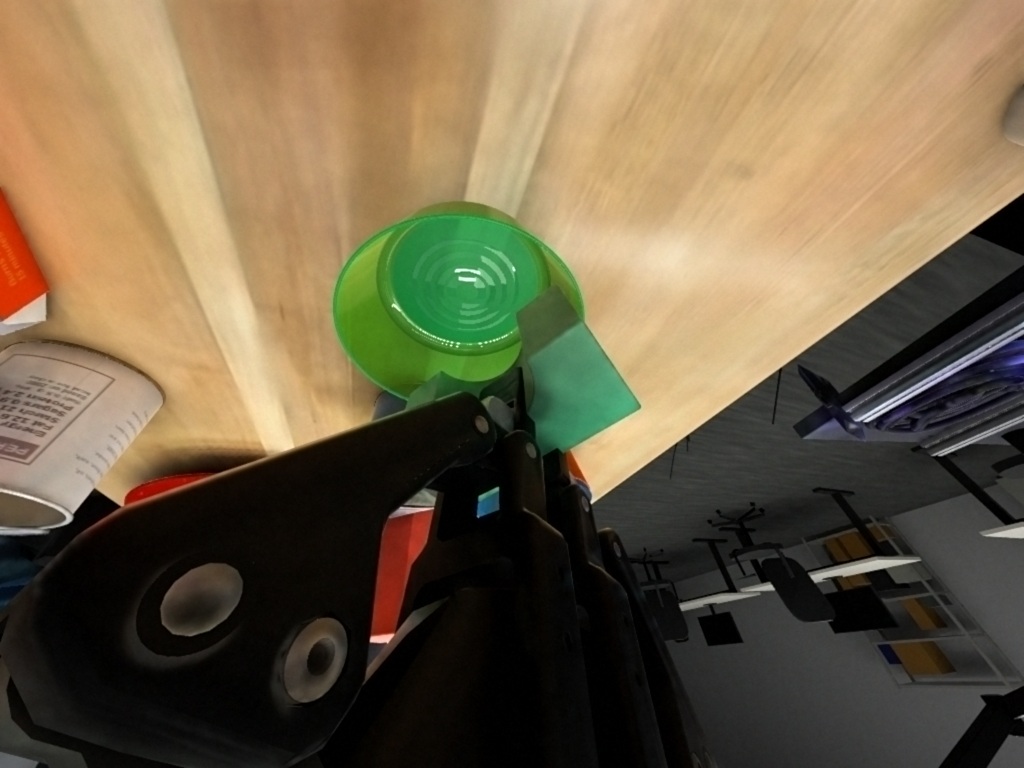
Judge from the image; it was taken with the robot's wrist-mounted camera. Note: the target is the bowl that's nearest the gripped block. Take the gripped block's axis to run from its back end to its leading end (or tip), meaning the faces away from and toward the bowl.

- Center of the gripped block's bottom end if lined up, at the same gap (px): (464,390)

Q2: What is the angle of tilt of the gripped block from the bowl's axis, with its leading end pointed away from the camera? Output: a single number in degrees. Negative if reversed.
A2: 17

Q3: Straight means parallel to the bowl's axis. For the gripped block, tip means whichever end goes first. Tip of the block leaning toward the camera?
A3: No
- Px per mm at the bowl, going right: 2.0
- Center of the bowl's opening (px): (465,341)
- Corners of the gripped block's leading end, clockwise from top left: (409,393), (555,281), (605,354), (469,443)
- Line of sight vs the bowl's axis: 41 degrees

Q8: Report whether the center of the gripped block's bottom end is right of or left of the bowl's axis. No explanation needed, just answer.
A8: Right

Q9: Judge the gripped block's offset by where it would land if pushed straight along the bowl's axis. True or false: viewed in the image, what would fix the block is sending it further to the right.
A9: False

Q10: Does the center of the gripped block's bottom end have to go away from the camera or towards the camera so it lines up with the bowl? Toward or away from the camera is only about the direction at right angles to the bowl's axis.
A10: Away

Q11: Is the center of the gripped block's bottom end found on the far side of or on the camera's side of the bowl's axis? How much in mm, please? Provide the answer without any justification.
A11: Camera's side, 9.5 mm
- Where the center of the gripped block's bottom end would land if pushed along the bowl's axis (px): (501,325)

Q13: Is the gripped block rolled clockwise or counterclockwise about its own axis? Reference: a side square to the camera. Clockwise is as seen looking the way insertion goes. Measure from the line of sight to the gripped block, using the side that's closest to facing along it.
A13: Counterclockwise
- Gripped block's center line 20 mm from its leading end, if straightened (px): (509,413)
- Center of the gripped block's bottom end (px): (506,374)
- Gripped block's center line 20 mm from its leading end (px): (509,402)
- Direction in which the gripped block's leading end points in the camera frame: [-0.07, -0.54, 0.84]
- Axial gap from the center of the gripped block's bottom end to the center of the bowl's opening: 31.9 mm
